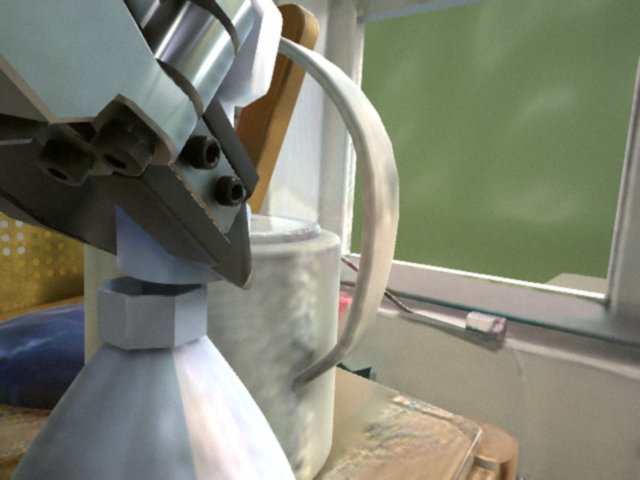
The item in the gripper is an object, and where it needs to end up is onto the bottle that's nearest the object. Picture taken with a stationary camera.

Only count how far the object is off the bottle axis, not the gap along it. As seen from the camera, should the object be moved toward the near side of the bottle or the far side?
near
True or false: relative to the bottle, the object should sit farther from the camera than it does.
False
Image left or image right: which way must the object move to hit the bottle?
Image left
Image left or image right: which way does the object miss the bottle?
Image right
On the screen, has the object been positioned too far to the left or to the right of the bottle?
It has been positioned too far to the right.
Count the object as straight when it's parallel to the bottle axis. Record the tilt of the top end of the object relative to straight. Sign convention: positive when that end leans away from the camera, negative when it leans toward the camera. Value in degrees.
-7°
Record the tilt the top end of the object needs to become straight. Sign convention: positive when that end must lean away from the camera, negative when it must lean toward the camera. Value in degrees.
7°
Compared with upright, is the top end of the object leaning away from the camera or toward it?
toward
